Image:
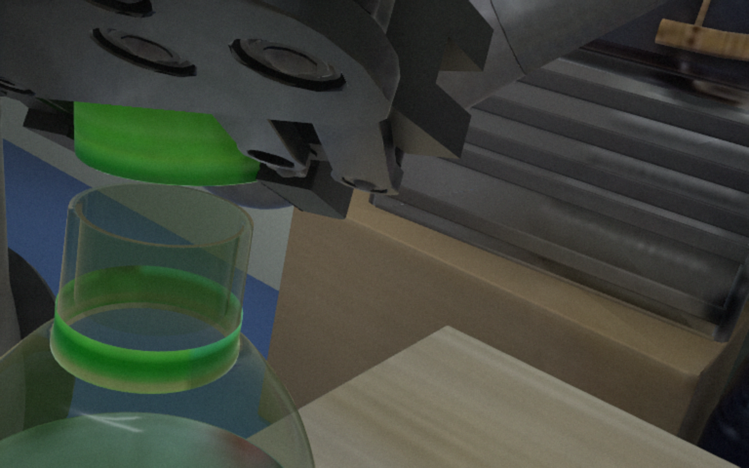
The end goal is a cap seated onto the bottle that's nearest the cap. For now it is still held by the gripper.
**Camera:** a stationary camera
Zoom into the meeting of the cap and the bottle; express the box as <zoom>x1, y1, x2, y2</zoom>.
<zoom>0, 0, 410, 410</zoom>
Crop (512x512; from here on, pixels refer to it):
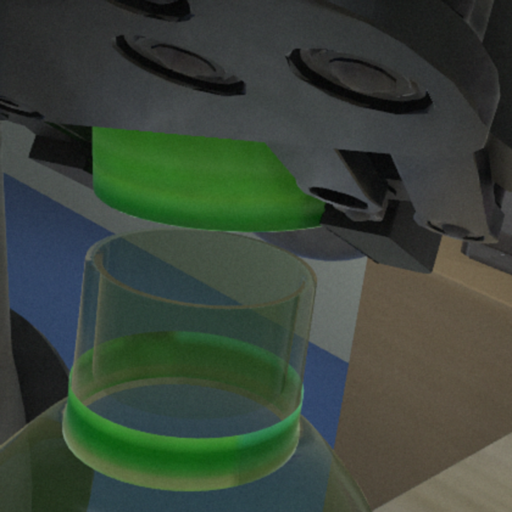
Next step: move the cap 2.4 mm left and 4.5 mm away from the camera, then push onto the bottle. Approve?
No. That move goes the wrong way. Swing the cap's top 5.2° right, pivoting on its leading end. Shift the cap 2.4 mm left and 4.5 mm toward the camera. Then slide it straight on.
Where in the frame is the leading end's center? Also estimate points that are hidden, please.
(236, 191)
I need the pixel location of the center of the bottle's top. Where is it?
(205, 265)
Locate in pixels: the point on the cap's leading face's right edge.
(369, 198)
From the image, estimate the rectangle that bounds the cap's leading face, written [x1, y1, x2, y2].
[93, 159, 369, 233]
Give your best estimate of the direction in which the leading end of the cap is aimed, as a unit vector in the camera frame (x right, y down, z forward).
[-0.11, 0.93, 0.35]
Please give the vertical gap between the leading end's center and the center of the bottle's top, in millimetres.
7.6 mm
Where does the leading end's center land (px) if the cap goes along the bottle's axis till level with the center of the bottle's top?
(228, 254)
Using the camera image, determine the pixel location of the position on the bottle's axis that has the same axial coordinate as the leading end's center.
(212, 200)
